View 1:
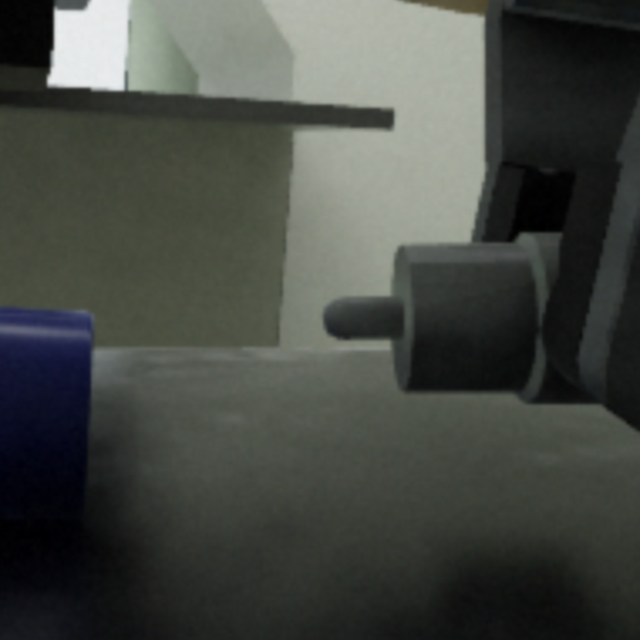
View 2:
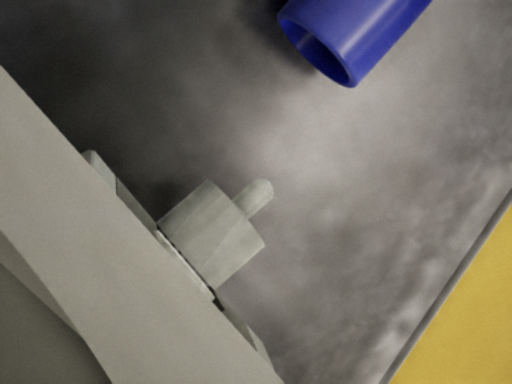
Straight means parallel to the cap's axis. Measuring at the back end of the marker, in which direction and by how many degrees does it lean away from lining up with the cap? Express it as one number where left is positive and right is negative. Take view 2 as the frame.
+7°
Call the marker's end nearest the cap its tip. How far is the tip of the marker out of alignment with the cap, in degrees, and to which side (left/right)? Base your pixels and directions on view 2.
7 degrees, right
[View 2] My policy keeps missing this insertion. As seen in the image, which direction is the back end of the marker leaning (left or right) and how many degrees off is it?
Left, 7 degrees
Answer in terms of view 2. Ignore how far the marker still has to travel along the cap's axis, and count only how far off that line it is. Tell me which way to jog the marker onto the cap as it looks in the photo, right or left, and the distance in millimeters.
Left, 8.9 millimeters
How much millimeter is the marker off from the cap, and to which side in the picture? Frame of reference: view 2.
8.9 mm to the right
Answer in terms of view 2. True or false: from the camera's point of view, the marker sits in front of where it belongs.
True
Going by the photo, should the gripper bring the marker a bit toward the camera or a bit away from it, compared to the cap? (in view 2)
A bit away from the camera, 5.3 mm.
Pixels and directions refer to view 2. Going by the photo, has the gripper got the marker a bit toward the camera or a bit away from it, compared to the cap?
A bit toward the camera, 5.3 mm.
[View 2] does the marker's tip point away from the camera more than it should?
yes
